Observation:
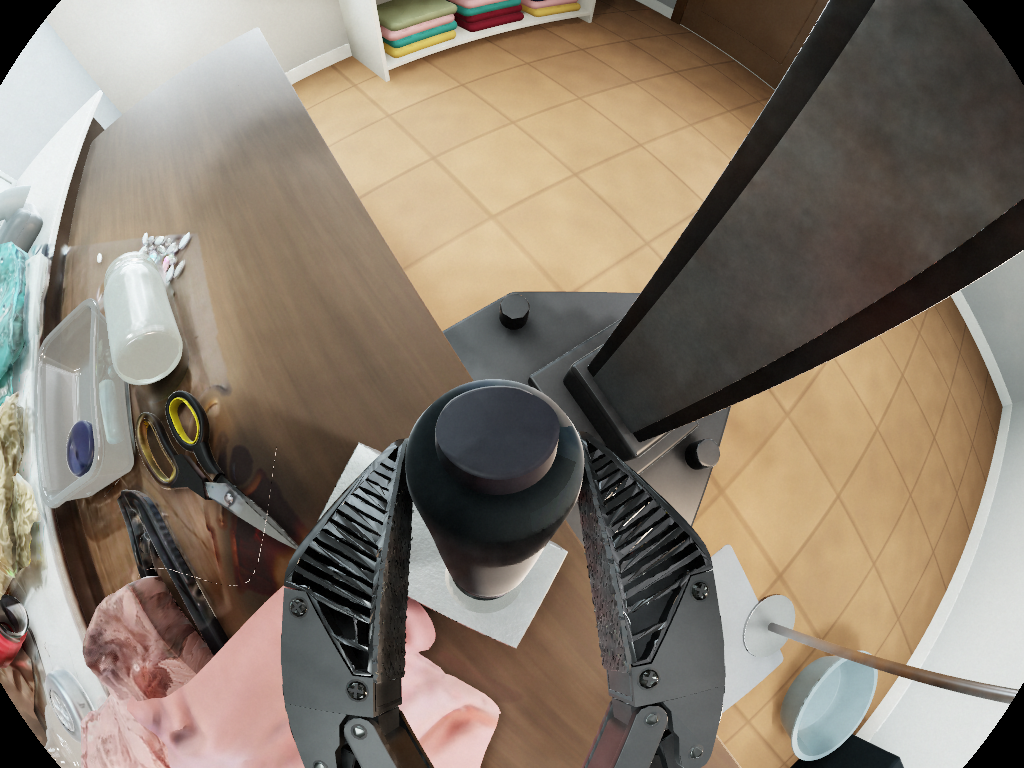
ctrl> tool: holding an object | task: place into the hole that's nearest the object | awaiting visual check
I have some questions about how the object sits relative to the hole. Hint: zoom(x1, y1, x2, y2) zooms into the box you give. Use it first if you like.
zoom(230, 288, 710, 768)
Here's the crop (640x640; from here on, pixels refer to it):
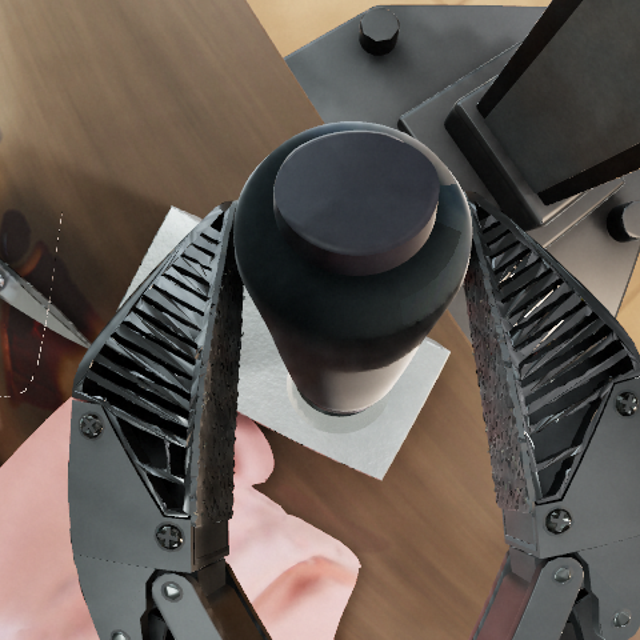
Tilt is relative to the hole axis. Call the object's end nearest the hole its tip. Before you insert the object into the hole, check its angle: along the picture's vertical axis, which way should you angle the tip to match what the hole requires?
Up
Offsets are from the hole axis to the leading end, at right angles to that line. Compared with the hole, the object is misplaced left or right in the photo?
Right
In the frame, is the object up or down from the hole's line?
It's up from the line in the frame.
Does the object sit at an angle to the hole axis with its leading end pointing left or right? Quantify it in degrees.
left, 1°
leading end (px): [343, 368]
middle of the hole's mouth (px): [338, 385]
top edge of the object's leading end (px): [343, 325]
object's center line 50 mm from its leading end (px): [346, 330]
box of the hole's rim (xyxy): [286, 335, 391, 433]
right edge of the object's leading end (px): [390, 368]
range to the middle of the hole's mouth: 23.1 cm
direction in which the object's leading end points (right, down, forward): [-0.07, 0.64, 0.77]
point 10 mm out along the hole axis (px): [338, 390]
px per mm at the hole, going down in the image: 2.3
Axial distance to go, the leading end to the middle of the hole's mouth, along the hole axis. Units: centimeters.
Unclear when looking along the axis: about 0.2 to 2.6 cm. A side view would help.
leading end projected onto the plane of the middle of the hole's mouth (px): [343, 364]
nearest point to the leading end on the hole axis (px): [338, 390]
